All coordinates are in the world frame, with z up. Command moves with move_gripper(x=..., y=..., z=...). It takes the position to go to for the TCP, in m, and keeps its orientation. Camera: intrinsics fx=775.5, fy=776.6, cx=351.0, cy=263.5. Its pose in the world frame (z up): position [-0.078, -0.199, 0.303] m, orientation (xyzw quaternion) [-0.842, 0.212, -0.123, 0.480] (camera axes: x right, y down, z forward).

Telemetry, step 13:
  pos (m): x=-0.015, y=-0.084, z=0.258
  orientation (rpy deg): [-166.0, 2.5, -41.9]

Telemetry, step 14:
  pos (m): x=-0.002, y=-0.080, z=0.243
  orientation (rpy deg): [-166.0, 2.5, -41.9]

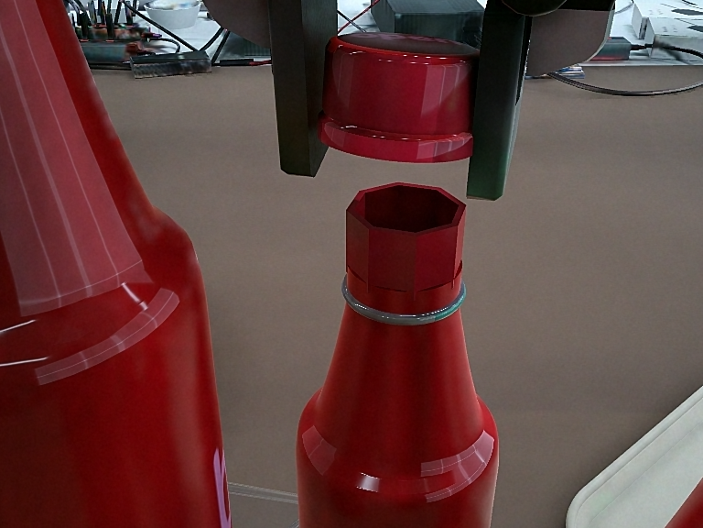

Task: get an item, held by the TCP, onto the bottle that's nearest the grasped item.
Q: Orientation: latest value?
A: [-166.0, 2.5, -41.9]
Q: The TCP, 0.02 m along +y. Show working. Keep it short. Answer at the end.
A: Now at x=-0.002, y=-0.080, z=0.243
Move by x=0.000, y=0.020, z=0.000
x: -0.002 + 0.000 = -0.002
y: -0.080 + 0.020 = -0.060
z: 0.243 + 0.000 = 0.243
Final answer: move_gripper(x=-0.002, y=-0.060, z=0.243)
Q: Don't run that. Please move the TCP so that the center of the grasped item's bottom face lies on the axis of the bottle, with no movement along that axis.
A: move_gripper(x=0.003, y=-0.076, z=0.243)
